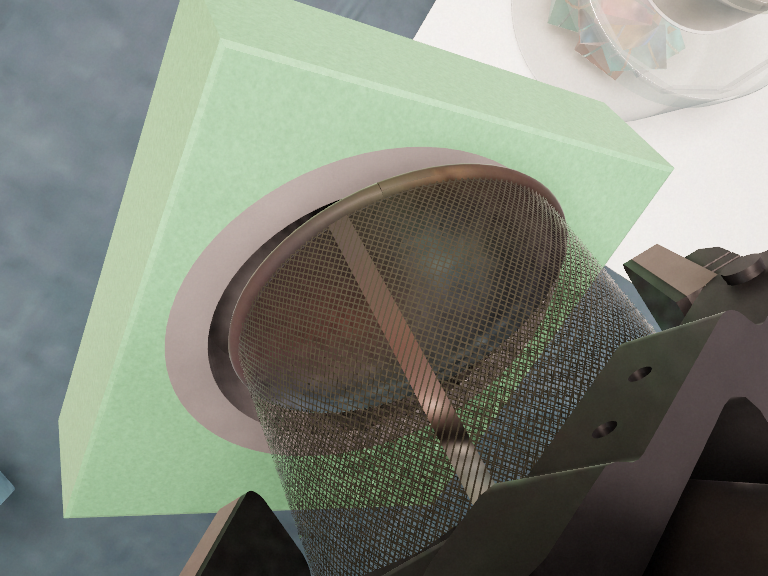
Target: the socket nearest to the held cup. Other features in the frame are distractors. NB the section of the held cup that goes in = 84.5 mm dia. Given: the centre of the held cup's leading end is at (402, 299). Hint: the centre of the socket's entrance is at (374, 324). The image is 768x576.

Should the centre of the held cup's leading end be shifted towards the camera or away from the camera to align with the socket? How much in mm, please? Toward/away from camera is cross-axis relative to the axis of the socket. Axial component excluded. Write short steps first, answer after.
Leading end at (402, 299), socket at (374, 324)
Gap along the axis ≈ 10.3 mm
Pushed straight in, it lands at (388, 271)
Its miss has a component of 41.4 px towards the camera
Scale that way ≈ 2.69 px/mm
Offset = 41.4 / 2.69 = 15.4 mm
=> Away, 15.4 mm
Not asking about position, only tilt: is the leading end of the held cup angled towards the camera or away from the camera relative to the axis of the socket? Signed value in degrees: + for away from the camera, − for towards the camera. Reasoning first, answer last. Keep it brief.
If it were straight, the held cup would be seen about 48° from end-on
It's seen about 57° from end-on
Its rear end leans 57 - 48 = 9° away from the camera, so its leading end points towards the camera
=> -9
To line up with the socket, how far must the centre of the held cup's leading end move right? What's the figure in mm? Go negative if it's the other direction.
-8.9
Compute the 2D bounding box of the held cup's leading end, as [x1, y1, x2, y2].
[226, 161, 561, 403]
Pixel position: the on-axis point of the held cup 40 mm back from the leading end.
(475, 442)
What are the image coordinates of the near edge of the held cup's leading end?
(352, 189)
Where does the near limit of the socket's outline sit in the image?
(314, 210)
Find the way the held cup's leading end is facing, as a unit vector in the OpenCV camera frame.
[-0.36, -0.74, 0.57]
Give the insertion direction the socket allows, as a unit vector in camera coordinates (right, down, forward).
[-0.33, -0.65, 0.69]
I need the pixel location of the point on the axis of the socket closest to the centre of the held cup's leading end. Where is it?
(388, 352)
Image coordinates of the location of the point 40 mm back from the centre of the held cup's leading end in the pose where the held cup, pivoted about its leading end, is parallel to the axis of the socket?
(470, 429)
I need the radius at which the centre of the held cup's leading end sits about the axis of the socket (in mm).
17.8 mm
